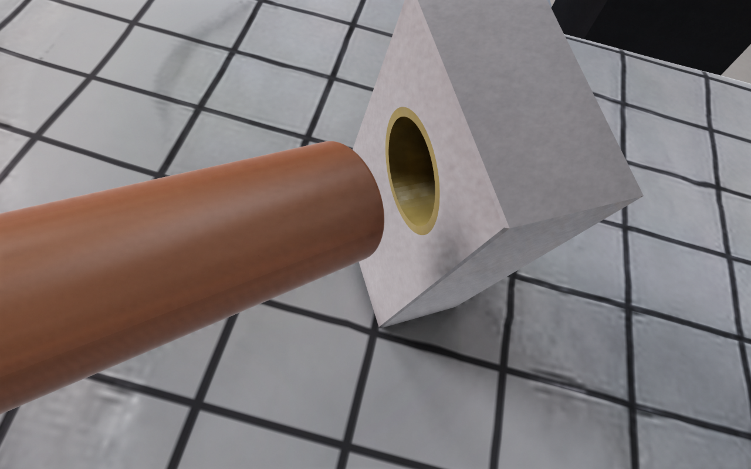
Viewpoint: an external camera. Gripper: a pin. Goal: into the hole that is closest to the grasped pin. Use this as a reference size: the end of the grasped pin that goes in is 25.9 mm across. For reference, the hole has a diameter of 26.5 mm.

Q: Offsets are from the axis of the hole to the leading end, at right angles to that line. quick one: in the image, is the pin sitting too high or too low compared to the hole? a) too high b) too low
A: b

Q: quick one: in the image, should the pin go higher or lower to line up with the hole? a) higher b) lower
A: a

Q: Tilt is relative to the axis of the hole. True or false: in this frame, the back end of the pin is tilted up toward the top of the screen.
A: False

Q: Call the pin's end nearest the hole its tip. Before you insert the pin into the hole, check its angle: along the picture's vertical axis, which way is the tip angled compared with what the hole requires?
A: Up

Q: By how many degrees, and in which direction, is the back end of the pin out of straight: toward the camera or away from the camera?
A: 21.4°, toward the camera

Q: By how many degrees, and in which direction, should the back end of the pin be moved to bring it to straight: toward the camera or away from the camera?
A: 21.4°, away from the camera

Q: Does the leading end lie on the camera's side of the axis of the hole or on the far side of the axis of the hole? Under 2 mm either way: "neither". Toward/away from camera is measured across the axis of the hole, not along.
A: camera's side

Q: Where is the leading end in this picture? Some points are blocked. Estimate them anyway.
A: [344, 201]

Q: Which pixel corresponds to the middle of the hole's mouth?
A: [409, 172]

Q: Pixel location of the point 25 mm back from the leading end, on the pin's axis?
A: [238, 235]

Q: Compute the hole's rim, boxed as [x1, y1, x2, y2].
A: [388, 116, 435, 226]

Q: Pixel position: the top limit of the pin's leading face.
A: [328, 140]

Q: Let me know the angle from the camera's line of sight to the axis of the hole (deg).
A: 67.5

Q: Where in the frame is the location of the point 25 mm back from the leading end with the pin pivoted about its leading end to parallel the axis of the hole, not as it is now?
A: [224, 225]

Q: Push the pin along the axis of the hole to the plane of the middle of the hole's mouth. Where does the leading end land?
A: [429, 184]

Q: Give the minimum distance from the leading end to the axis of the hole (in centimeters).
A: 1.1
